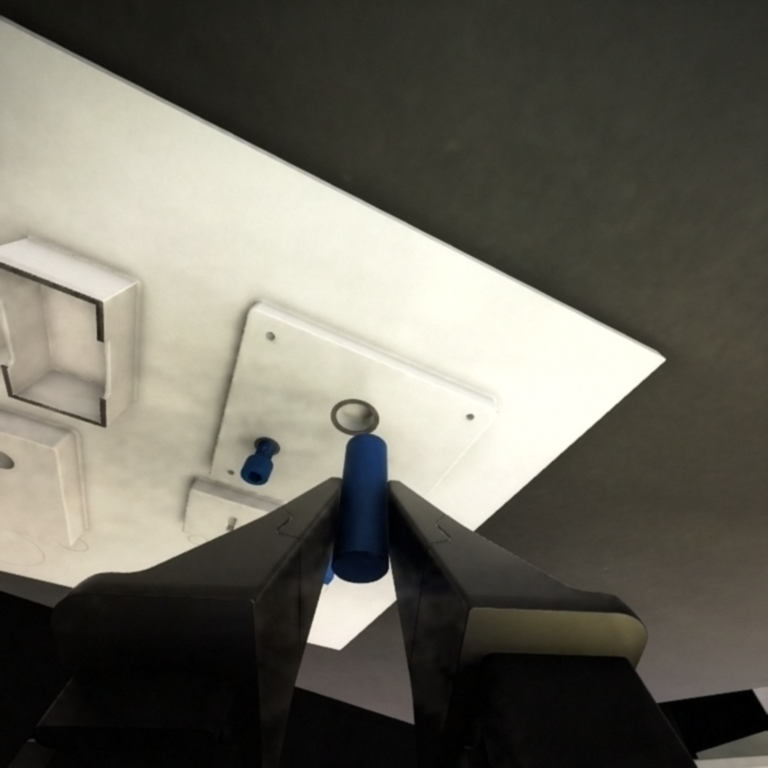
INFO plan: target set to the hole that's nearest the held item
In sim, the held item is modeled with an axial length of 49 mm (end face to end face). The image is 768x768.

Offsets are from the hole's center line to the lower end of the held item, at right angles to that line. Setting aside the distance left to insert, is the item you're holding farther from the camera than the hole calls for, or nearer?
Nearer

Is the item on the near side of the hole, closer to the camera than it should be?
Yes

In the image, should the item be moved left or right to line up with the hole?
Left

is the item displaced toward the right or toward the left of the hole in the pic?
toward the right

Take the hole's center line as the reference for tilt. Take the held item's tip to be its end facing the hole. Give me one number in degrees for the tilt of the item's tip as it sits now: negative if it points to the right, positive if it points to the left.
+3.0°

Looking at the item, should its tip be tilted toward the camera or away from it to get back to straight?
toward

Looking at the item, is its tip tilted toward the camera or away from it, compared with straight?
away

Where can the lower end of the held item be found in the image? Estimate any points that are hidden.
(366, 448)

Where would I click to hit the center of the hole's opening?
(354, 418)

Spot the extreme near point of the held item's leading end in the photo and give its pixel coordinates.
(369, 432)

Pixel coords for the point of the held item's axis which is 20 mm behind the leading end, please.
(364, 488)

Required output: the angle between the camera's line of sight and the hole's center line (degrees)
42.2°

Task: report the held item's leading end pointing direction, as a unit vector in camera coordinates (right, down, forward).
[0.00, -0.55, 0.84]

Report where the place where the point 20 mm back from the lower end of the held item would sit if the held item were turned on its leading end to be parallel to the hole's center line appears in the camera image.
(361, 489)

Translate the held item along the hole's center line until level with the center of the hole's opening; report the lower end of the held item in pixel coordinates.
(371, 413)

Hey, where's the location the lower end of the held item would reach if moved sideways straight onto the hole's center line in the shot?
(348, 452)
